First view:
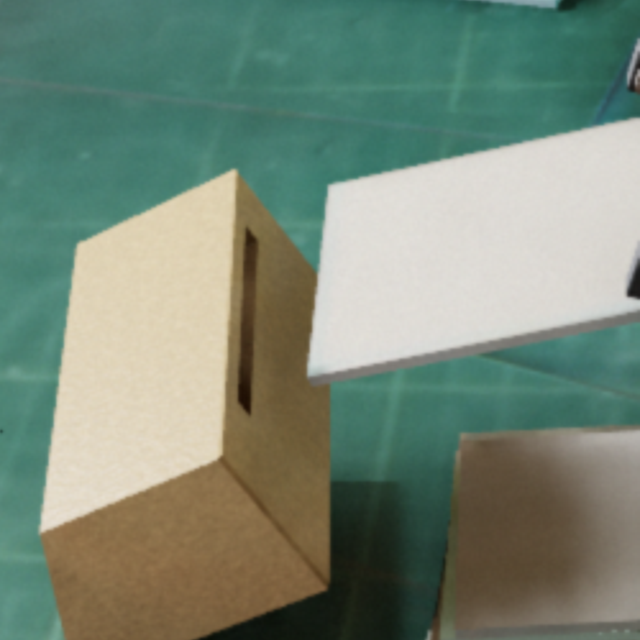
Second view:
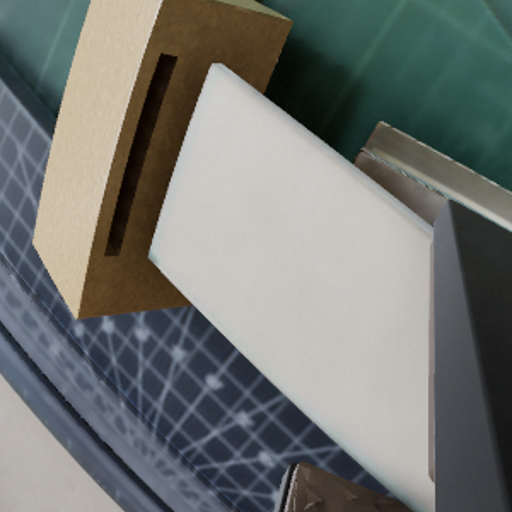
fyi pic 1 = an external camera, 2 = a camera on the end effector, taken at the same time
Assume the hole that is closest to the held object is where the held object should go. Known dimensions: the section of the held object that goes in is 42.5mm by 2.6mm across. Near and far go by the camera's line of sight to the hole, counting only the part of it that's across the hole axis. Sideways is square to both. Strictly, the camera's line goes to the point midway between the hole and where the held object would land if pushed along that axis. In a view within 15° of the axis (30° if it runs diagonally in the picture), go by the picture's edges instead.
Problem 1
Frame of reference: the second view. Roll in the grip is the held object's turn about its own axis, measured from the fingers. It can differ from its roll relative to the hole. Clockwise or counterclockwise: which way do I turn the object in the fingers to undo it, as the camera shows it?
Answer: clockwise
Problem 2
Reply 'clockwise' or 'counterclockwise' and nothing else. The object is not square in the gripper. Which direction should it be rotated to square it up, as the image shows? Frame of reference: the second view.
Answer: clockwise
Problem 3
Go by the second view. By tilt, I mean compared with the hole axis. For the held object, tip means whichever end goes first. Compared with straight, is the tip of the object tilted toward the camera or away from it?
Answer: The tip is tilted 11.6° toward the camera.
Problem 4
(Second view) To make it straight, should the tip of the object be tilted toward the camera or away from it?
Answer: The tip should be tilted 11.6° away from the camera.
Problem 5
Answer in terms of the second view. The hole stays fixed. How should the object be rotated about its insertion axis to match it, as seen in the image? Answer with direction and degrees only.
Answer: clockwise 4.8 degrees
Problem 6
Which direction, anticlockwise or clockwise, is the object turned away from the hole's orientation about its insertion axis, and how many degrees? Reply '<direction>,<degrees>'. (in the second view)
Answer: anticlockwise,4.8
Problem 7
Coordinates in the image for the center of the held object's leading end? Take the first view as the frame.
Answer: x=316, y=283
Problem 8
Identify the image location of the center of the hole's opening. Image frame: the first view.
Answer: x=247, y=317
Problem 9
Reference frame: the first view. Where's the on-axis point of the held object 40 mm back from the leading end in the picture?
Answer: x=563, y=231
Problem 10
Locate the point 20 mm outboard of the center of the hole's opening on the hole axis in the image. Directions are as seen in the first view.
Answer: x=356, y=268
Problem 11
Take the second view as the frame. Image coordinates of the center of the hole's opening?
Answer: x=135, y=160
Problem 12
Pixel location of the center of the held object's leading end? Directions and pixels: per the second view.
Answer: x=177, y=165
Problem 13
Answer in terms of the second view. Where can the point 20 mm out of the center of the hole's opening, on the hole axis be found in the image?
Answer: x=179, y=209
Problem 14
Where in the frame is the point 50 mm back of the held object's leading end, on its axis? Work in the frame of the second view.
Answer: x=370, y=338
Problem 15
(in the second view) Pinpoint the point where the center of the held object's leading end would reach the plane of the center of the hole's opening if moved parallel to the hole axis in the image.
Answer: x=153, y=140
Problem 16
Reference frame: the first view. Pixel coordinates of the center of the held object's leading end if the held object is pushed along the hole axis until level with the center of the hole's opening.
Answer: x=257, y=309
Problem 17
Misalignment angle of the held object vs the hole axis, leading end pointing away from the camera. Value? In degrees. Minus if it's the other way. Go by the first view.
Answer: -2.1
